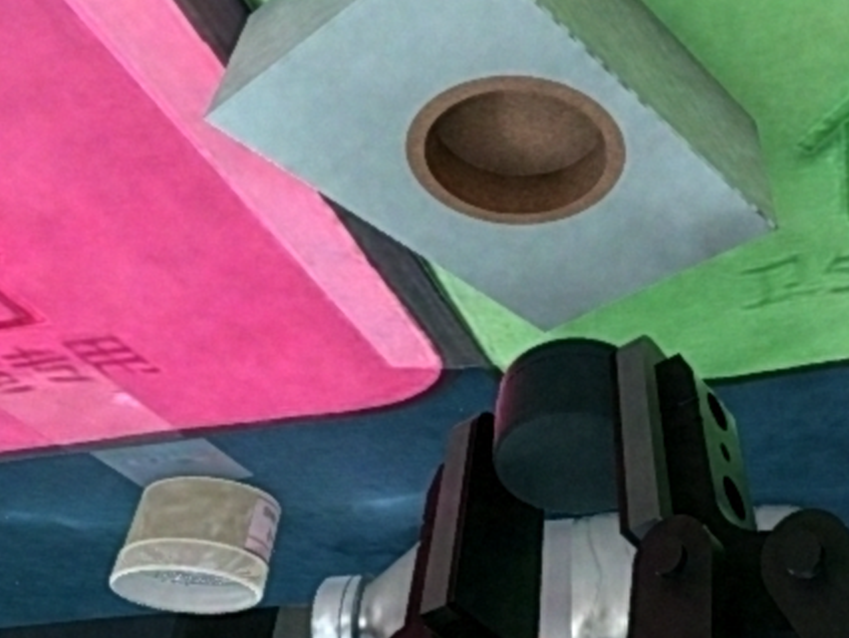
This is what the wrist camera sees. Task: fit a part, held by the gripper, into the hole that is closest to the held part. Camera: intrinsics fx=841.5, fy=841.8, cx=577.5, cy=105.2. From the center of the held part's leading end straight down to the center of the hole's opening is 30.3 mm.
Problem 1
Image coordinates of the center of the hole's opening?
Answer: (516, 156)
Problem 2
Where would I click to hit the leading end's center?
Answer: (576, 388)
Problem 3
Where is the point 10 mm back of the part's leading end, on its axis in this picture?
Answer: (575, 432)
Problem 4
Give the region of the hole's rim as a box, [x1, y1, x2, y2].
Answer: [424, 89, 607, 214]
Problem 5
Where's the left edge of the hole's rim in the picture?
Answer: (423, 154)
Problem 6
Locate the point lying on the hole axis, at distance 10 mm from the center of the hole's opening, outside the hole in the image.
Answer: (513, 197)
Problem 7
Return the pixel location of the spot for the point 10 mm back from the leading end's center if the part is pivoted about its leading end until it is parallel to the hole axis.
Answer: (576, 439)
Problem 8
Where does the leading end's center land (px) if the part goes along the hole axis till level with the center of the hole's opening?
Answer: (576, 259)
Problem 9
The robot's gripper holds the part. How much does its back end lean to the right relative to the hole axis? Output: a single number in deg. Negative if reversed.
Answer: -1
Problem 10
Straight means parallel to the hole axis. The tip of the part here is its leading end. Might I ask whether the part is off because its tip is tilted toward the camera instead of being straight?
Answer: No
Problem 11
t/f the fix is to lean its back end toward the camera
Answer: false
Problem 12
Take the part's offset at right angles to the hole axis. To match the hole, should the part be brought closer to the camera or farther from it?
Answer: Closer
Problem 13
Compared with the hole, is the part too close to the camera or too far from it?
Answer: Too far
